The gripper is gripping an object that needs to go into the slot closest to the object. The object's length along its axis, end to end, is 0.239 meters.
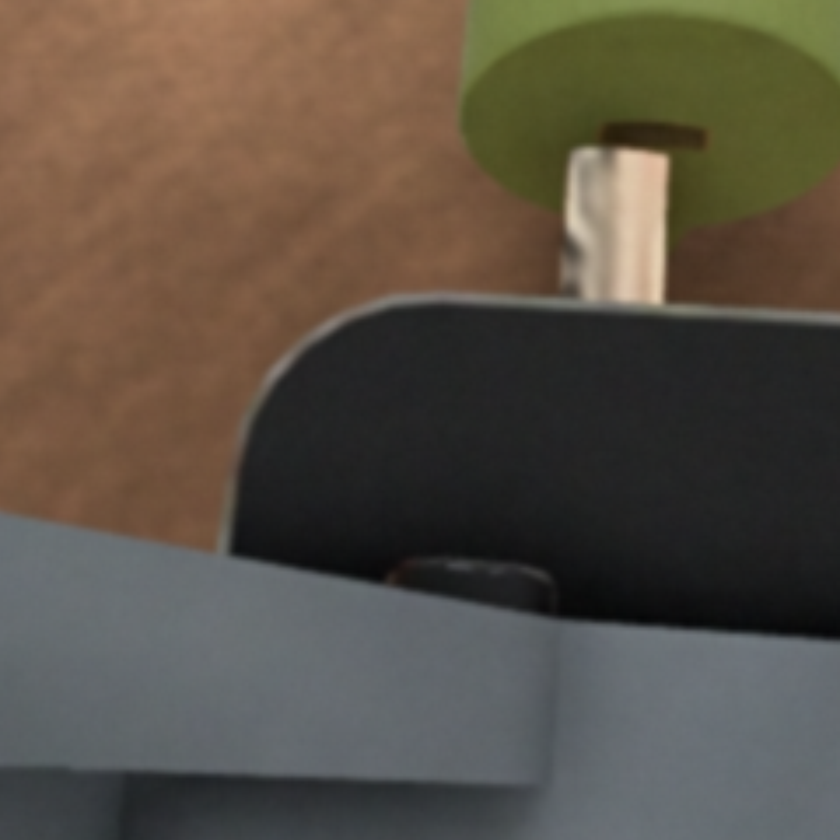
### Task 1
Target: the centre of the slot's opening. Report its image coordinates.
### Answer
(654, 134)
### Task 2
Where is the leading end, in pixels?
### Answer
(618, 159)
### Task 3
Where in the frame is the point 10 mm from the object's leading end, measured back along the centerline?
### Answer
(615, 227)
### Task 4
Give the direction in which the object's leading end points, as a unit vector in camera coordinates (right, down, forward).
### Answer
[0.07, -0.91, 0.40]
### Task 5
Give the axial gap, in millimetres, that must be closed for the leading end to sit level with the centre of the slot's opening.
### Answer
2.3 mm
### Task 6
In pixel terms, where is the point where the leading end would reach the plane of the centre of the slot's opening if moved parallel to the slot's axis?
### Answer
(619, 143)
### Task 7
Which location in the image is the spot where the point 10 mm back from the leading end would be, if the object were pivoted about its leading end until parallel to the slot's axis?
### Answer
(615, 226)
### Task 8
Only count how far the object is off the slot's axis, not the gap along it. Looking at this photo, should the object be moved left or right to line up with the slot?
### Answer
It should be moved right.
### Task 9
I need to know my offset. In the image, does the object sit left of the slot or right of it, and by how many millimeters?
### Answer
Left of it, 4.5 mm
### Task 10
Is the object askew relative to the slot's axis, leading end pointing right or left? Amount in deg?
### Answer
0°
